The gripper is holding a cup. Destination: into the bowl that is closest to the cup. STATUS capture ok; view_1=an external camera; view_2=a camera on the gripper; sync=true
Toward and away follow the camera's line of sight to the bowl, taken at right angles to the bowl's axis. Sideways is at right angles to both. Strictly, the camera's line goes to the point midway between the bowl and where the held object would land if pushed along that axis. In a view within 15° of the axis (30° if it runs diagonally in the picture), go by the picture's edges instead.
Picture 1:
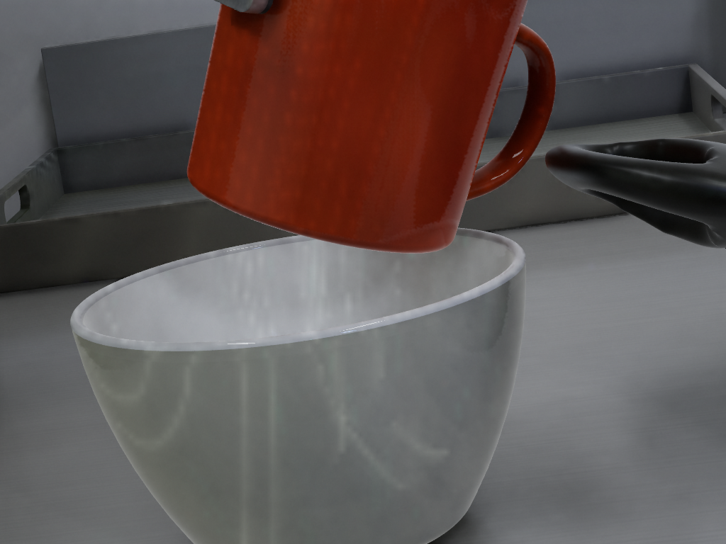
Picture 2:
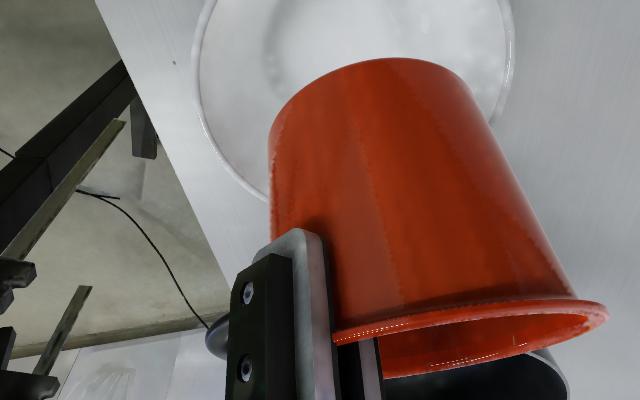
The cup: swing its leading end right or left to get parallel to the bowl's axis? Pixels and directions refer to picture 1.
Right

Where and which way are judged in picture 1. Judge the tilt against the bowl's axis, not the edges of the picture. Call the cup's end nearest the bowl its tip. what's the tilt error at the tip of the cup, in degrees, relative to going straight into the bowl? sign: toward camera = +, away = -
-3°

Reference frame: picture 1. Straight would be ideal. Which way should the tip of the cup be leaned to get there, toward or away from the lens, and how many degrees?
Toward the lens, 3°
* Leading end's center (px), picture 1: (319, 211)
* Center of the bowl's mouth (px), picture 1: (297, 279)
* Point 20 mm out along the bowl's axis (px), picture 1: (287, 211)
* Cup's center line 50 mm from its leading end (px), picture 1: (361, 42)
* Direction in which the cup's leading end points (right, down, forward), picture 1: [-0.24, 0.94, 0.23]
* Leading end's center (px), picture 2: (369, 138)
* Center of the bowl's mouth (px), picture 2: (354, 99)
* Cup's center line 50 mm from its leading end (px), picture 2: (398, 258)
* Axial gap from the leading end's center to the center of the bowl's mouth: 18.4 mm
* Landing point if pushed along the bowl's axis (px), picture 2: (361, 118)
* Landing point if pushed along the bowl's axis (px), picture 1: (328, 274)
